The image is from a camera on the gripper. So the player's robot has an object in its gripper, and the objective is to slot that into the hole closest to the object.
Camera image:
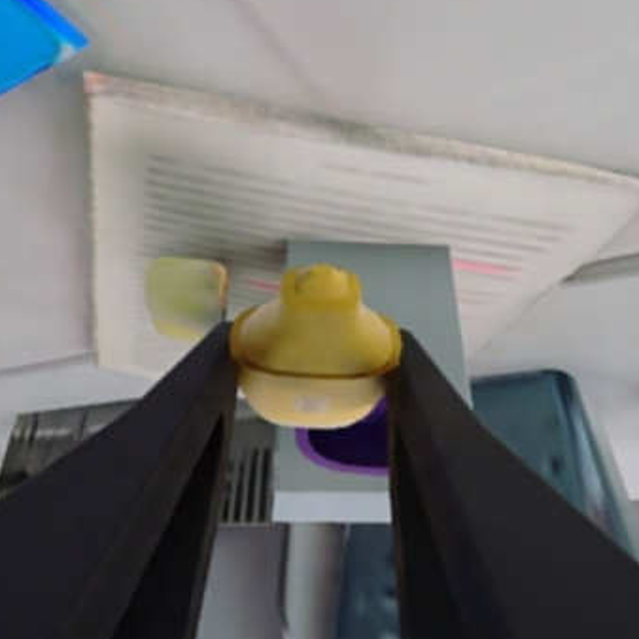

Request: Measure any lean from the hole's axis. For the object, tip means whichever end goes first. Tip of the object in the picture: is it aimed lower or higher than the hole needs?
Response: higher

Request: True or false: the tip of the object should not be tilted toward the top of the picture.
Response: True

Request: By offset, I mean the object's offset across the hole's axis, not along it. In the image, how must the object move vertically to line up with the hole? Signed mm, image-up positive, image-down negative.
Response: -4 mm

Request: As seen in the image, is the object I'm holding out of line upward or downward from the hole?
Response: upward

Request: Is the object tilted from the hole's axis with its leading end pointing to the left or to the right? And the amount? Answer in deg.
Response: Right, 3 degrees
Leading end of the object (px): (309, 401)
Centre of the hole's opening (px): (372, 428)
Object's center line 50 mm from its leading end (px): (313, 363)
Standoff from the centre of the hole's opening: 9 mm
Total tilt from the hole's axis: 8 degrees
